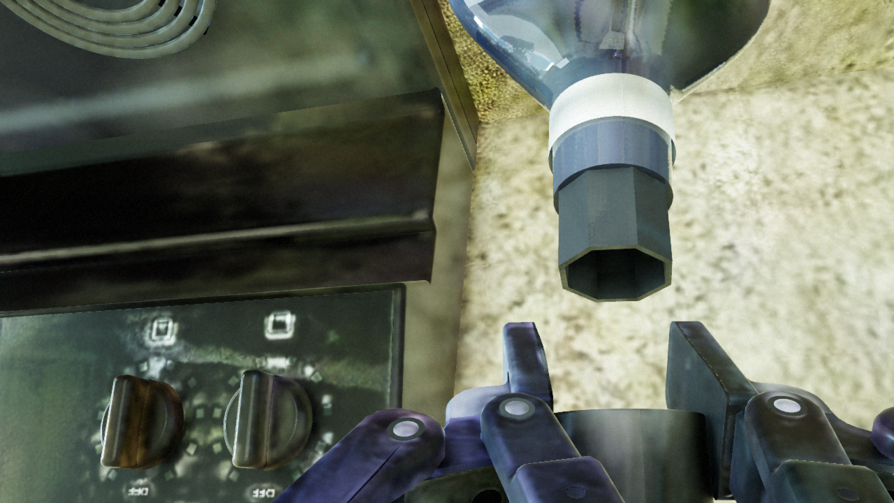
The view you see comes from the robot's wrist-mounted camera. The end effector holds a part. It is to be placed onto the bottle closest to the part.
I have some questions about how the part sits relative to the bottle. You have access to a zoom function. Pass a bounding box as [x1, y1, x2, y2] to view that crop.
[420, 93, 830, 503]
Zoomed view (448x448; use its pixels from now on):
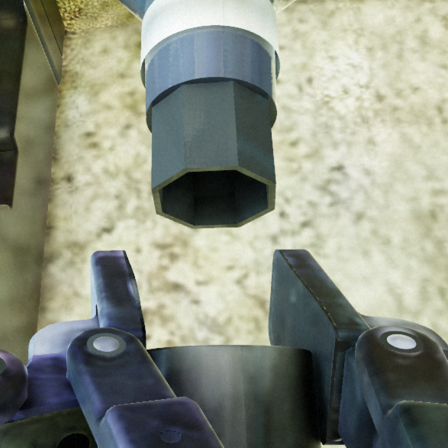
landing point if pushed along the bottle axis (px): (213,191)
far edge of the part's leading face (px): (219,361)
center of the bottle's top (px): (213,199)
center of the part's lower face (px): (219,353)
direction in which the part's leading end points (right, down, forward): [0.01, -0.95, 0.31]
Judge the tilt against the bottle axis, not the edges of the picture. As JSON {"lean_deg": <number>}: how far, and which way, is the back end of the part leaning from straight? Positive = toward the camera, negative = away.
{"lean_deg": -15.1}
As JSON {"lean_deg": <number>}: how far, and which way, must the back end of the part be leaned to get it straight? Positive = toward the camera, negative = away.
{"lean_deg": 15.1}
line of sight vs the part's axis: 84.7 deg
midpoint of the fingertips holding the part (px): (198,289)
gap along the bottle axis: 34.9 mm
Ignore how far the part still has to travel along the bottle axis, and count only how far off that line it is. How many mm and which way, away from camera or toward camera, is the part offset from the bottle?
3.3 mm toward the camera.
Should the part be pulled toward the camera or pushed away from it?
pushed
